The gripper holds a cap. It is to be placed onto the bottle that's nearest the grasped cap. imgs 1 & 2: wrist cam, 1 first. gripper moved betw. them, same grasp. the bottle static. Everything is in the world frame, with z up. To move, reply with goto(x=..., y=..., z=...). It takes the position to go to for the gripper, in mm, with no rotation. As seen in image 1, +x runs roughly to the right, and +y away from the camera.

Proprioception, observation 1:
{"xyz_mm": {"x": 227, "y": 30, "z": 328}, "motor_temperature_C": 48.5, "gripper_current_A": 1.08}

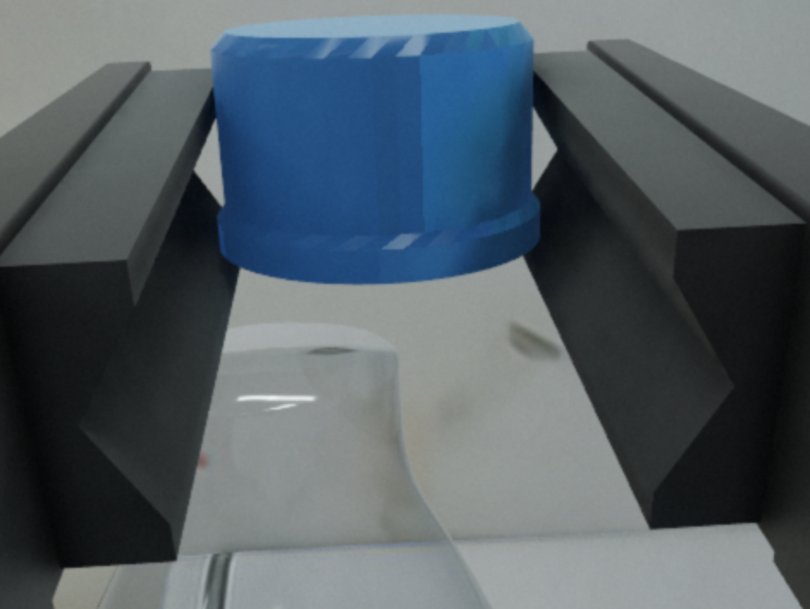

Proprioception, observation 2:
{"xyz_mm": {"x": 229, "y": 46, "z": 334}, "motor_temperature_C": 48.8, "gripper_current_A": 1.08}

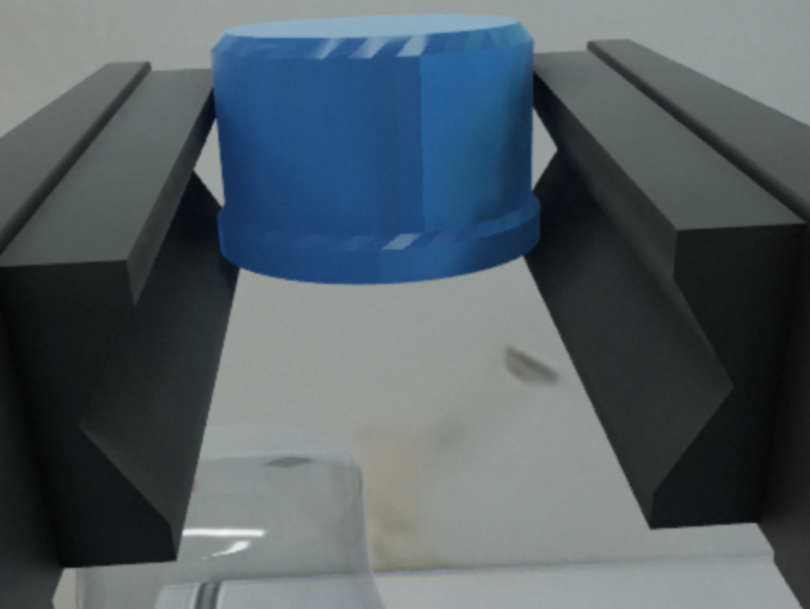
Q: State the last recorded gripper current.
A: 1.08 A
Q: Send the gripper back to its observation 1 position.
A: goto(x=227, y=30, z=328)
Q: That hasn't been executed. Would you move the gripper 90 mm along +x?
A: goto(x=319, y=46, z=334)
